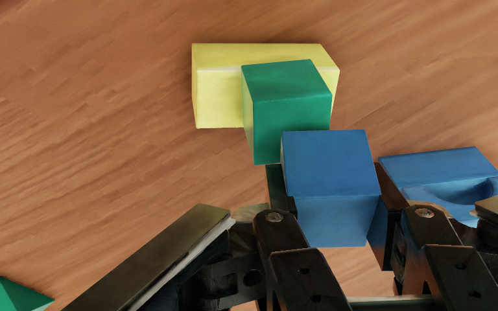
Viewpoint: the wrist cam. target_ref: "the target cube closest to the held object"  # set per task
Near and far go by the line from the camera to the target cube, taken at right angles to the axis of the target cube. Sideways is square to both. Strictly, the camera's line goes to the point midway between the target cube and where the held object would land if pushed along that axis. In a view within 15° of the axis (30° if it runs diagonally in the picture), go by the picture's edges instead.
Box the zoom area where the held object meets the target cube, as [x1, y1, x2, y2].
[160, 20, 390, 250]
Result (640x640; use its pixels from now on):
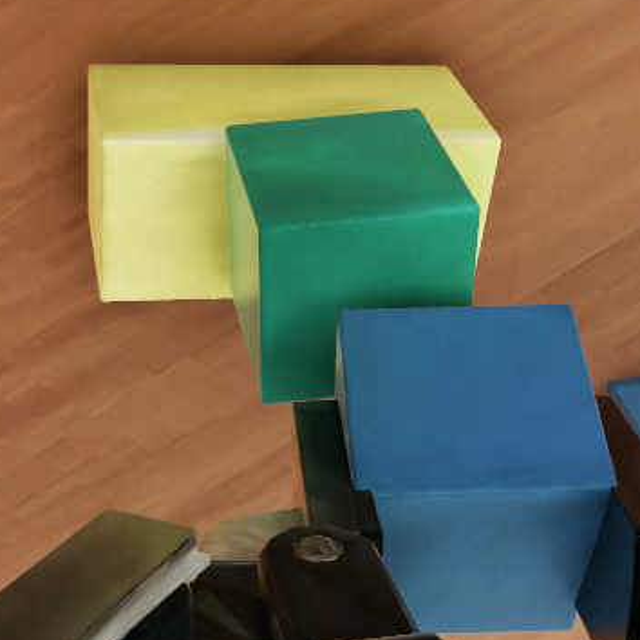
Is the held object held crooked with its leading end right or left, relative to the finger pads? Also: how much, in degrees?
0°
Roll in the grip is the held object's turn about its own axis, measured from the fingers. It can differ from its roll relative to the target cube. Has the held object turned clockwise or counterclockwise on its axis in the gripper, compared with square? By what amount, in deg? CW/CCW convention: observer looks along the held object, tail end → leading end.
1° counterclockwise
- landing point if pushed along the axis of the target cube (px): (424, 344)
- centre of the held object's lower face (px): (443, 384)
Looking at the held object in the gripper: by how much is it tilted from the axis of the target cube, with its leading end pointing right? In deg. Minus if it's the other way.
12
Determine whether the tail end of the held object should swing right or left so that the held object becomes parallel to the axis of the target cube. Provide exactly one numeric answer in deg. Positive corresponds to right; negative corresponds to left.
12
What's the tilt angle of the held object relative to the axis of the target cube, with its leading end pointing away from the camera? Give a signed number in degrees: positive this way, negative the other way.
-7
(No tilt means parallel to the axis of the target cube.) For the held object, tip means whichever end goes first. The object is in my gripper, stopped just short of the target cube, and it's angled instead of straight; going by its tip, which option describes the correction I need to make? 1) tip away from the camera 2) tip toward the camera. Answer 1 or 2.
1
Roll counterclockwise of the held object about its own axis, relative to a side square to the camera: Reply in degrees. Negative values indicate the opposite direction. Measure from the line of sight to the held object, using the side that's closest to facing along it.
-11
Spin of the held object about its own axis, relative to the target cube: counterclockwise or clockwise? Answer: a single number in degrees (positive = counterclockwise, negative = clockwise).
1
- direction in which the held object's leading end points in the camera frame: [-0.02, -0.74, 0.67]
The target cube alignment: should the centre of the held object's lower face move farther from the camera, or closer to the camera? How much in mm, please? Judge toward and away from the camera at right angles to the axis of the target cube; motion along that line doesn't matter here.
9.2 mm closer
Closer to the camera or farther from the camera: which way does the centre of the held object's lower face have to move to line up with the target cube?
closer
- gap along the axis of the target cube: 9.2 mm
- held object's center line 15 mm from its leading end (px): (458, 475)
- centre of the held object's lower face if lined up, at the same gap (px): (385, 350)
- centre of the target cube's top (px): (368, 311)
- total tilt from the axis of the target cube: 14°
